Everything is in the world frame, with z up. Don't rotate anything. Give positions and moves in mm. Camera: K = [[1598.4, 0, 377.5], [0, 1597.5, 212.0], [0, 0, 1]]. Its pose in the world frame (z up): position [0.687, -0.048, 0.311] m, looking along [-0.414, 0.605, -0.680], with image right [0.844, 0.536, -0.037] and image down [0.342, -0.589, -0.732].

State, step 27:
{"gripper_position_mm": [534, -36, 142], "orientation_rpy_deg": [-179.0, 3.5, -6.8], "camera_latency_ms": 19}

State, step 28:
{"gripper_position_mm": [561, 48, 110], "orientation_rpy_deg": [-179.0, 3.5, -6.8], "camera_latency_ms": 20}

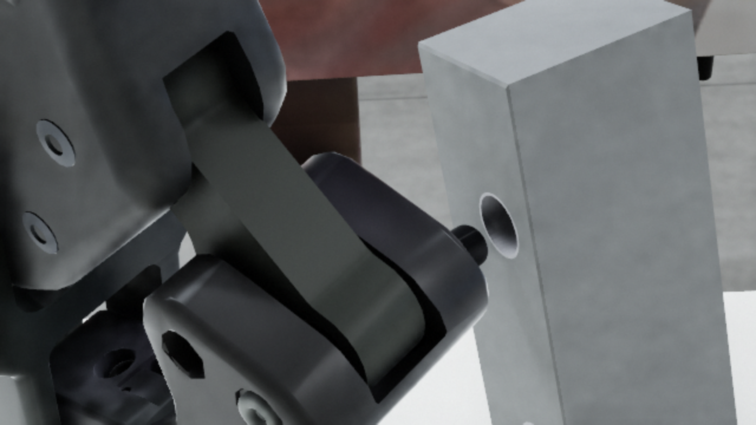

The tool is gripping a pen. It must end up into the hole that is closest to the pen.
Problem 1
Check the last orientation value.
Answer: [-179.0, 3.5, -6.8]
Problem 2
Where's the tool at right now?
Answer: [561, 48, 110]
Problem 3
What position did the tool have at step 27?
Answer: [534, -36, 142]
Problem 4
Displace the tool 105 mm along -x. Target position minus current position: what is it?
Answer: [-105, 0, 0]
